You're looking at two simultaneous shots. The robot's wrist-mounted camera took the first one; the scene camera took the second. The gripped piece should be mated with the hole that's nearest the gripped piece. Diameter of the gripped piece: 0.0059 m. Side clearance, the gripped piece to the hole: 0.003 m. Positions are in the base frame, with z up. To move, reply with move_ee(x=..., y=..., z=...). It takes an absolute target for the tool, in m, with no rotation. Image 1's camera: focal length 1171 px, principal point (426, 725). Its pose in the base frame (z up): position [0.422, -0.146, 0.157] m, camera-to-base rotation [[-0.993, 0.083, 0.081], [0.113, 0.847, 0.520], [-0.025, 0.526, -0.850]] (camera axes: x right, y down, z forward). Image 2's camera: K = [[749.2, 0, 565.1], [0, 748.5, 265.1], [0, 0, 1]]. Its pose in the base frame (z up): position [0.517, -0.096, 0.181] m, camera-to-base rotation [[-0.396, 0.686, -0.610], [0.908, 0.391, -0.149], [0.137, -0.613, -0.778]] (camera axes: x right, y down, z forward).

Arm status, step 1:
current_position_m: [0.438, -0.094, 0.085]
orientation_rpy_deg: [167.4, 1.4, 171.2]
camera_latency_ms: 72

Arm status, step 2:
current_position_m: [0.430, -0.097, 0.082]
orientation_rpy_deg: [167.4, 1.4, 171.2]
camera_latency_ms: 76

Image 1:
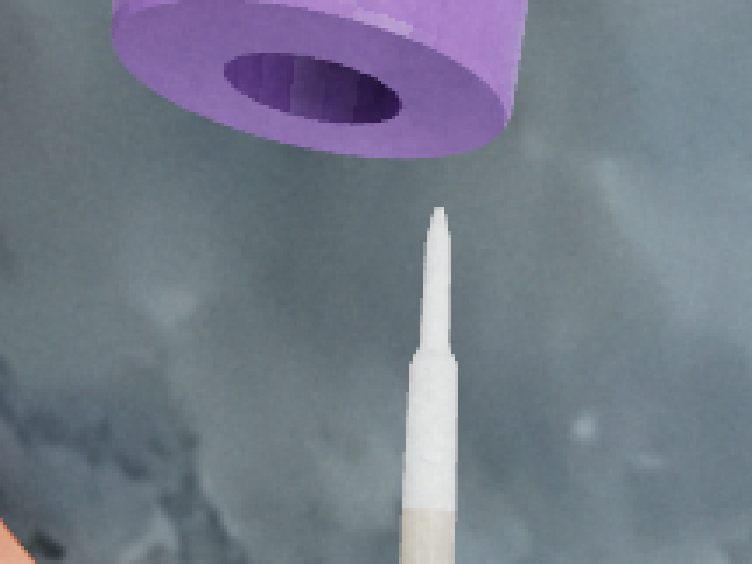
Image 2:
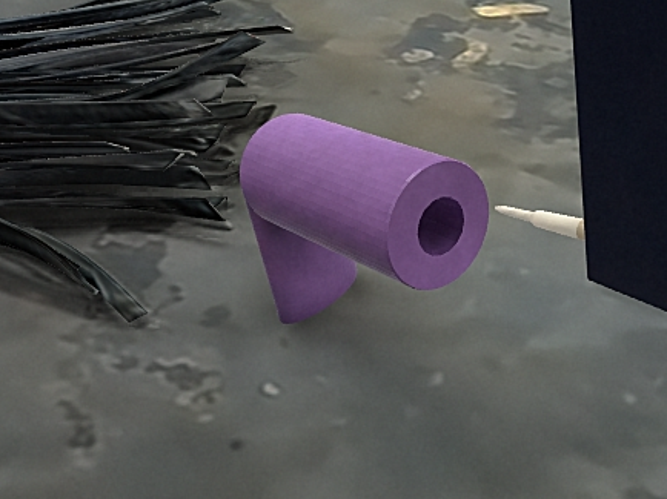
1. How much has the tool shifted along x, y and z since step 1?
[-0.008, -0.003, -0.003]
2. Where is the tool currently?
[0.430, -0.097, 0.082]
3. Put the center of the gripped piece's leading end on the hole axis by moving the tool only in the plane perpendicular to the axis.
move_ee(x=0.439, y=-0.099, z=0.082)
